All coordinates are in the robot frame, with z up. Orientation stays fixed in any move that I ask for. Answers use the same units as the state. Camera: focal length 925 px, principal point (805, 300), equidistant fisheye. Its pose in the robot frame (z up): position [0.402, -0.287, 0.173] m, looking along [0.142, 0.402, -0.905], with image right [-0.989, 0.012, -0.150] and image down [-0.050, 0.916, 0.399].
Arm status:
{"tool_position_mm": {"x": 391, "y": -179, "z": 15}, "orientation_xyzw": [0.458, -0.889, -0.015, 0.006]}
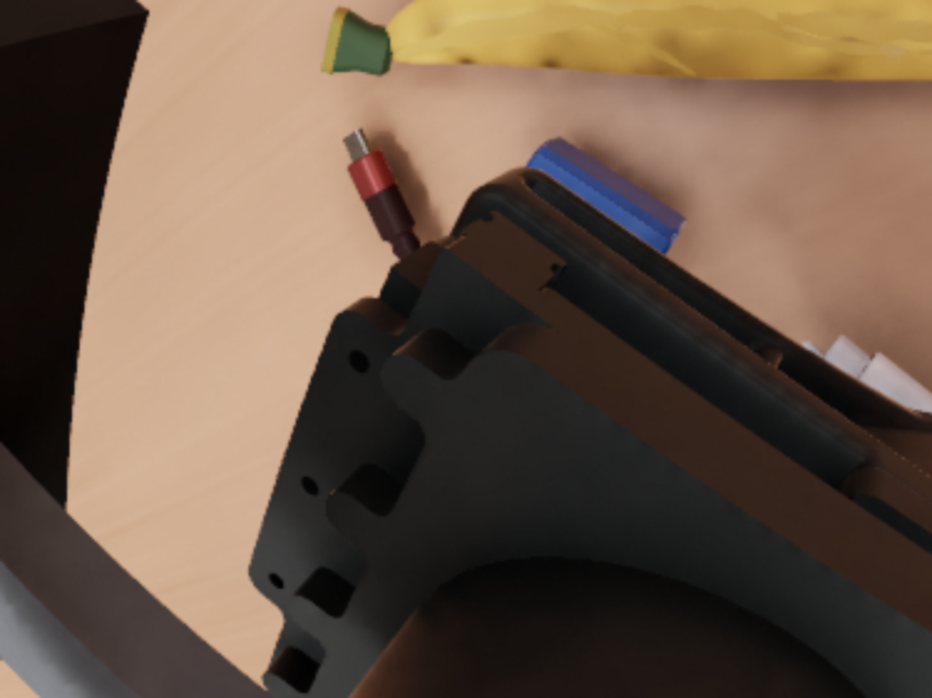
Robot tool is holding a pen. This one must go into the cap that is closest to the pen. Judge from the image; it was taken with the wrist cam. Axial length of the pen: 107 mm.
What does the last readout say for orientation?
[0.458, -0.889, -0.015, 0.006]
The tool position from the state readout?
{"x": 391, "y": -179, "z": 15}
